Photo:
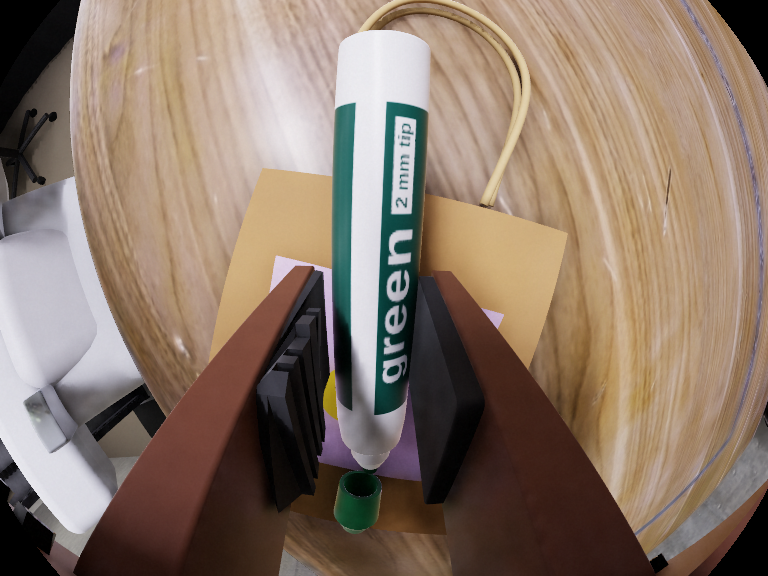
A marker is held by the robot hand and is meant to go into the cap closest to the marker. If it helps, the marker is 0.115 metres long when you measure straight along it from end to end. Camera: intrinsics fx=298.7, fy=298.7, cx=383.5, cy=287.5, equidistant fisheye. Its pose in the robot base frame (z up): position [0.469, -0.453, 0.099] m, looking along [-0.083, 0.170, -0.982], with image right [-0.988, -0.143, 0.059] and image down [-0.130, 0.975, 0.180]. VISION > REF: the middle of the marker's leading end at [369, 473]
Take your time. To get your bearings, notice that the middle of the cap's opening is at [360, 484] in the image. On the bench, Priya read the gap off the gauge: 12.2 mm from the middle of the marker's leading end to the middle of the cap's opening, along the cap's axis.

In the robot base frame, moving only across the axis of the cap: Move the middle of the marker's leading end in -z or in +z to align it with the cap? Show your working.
Move right ≈ -2.5 mm, along [-0.99, 0.00, 0.12]
Move away from the camera ≈ 5.4 mm, along [-0.12, 0.01, -0.99]
z: -2.5 × 0.12 + 5.4 × -0.99 = -5.6 mm
Answer: -z
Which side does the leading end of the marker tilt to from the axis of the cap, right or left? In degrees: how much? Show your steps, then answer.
Leading end at [369, 473]
50 mm back along its center line: [373, 349]
If it were straight, that would be at [393, 334]
The difference has a component of 17.5 px left
At about 4.08 px/mm, that's 17.5 / 4.08 = 4.3 mm
Its tail end leans asin(4.3 / 50) = 5° that way, so its leading end points right
Answer: Right, 5°
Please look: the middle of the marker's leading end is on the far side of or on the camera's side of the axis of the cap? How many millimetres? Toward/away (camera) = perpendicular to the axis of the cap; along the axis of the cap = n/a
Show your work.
Leading end at [369, 473], cap at [360, 484]
Gap along the axis ≈ 12.2 mm
Pushed straight in, it lands at [365, 495]
Its miss has a component of 10.4 px towards the camera
Scale that way ≈ 1.92 px/mm
Offset = 10.4 / 1.92 = 5.4 mm
Answer: Camera's side, 5.4 mm
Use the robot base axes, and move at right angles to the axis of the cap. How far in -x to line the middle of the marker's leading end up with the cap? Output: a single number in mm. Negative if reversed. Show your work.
Move right ≈ -2.5 mm, along [-0.99, 0.00, 0.12]
Move away from the camera ≈ 5.4 mm, along [-0.12, 0.01, -0.99]
x: -2.5 × -0.99 + 5.4 × -0.12 = 1.8 mm
Answer: -1.8
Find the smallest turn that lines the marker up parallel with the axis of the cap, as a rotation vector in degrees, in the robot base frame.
[11, 0, -6]
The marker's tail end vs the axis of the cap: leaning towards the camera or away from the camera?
Towards
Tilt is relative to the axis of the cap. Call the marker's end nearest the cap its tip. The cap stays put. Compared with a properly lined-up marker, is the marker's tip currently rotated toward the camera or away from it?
The tip is rotated 12° away from the camera.
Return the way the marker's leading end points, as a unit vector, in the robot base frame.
[-0.11, 0.98, -0.18]
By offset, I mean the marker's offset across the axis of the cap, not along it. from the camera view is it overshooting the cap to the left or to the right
to the right
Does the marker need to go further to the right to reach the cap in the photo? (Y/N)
N
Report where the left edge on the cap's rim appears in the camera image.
[344, 481]
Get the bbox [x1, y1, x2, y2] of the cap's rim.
[343, 472, 377, 496]
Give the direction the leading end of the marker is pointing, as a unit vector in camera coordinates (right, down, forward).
[-0.04, 0.94, 0.35]
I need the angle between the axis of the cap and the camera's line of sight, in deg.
43°
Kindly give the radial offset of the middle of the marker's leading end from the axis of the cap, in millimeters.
5.9 mm
